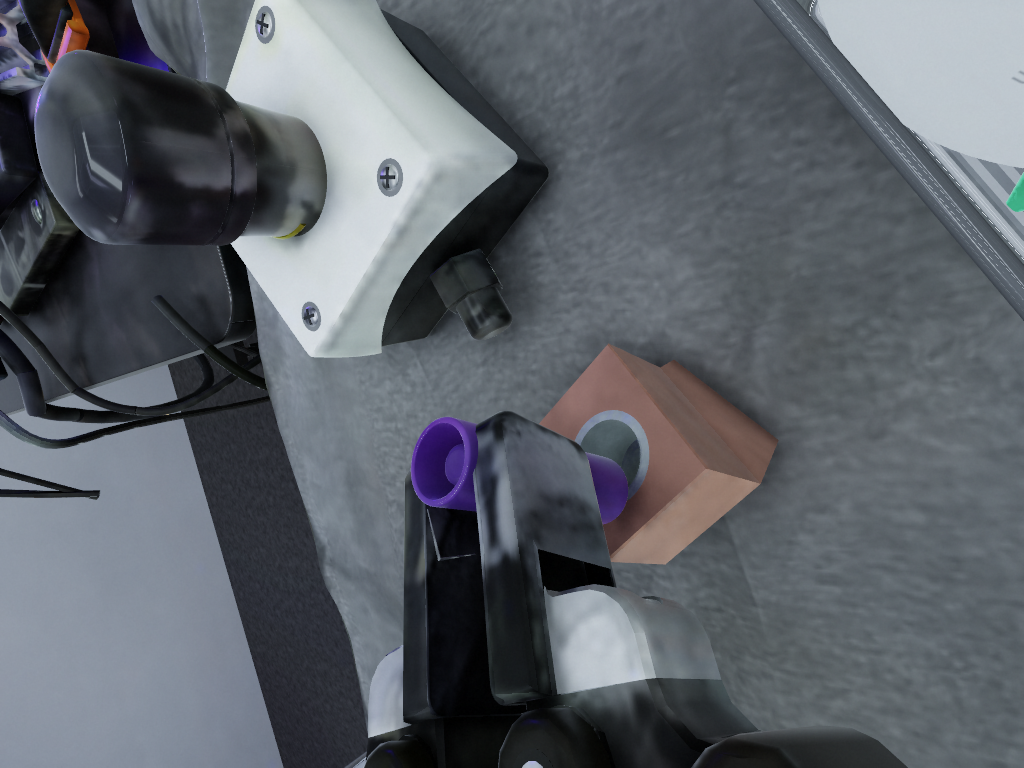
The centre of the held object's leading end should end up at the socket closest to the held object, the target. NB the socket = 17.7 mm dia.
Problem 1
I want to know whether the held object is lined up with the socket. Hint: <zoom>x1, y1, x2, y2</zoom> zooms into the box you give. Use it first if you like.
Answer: <zoom>340, 280, 740, 680</zoom>
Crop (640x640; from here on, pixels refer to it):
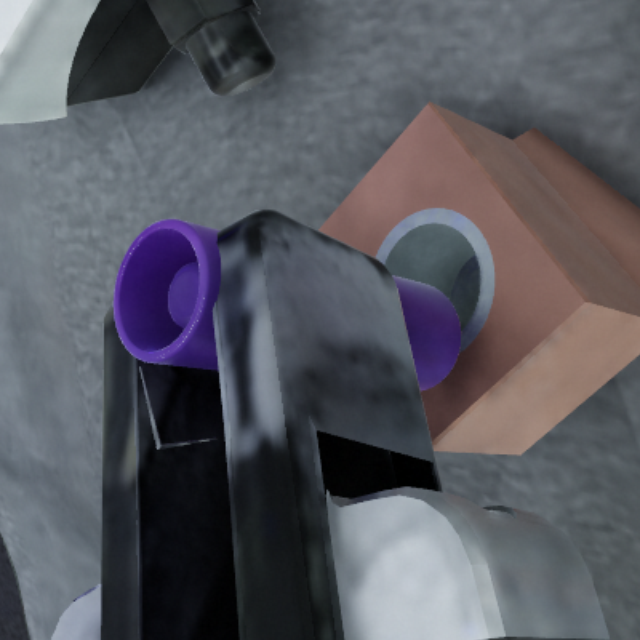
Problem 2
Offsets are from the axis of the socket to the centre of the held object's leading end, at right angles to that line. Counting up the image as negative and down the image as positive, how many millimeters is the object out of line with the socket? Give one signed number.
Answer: +7.3 mm
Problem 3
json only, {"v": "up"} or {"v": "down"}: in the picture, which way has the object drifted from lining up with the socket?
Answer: {"v": "down"}
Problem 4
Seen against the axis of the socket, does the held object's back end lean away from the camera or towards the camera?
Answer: Towards
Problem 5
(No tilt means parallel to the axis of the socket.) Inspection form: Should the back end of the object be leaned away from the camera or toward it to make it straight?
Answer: The back end should be leaned 5° away from the camera.
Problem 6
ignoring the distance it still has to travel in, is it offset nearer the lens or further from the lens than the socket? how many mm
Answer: nearer the lens, 3.8 mm
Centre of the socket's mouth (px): [427, 284]
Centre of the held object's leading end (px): [414, 336]
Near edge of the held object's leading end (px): [461, 348]
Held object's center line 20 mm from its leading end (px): [319, 319]
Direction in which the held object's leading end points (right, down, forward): [0.67, 0.24, 0.70]
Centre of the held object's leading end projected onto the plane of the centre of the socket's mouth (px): [439, 341]
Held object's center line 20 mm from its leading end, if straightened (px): [307, 317]
